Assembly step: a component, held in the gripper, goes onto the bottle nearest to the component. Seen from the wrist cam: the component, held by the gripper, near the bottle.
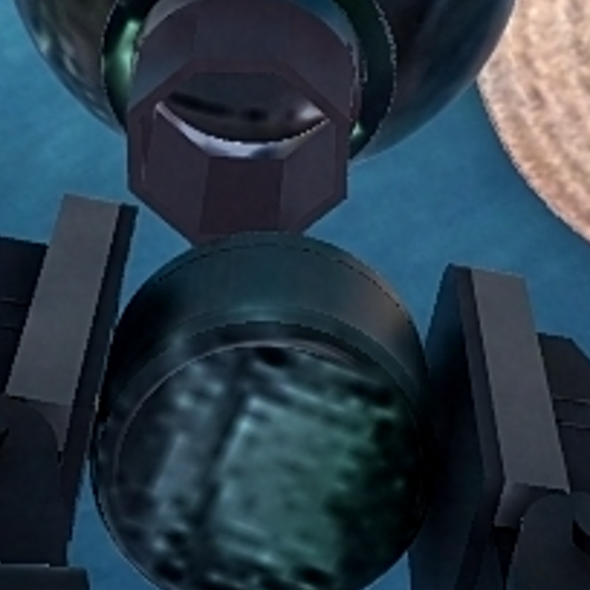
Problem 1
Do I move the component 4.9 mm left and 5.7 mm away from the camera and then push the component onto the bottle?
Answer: No. That move goes the wrong way. Tilt the component's tail end 13° away from the camera, pivoting on its leading end. Move the component 4.9 mm left and 5.7 mm toward the camera. Then slide it straight on.
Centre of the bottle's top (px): [238, 156]
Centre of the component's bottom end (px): [266, 378]
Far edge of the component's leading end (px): [251, 520]
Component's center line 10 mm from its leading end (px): [264, 429]
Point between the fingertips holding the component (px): [271, 358]
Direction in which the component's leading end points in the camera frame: [-0.04, -0.28, 0.96]
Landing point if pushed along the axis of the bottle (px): [281, 207]
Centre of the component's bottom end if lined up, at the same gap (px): [217, 323]
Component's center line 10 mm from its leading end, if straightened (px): [259, 451]
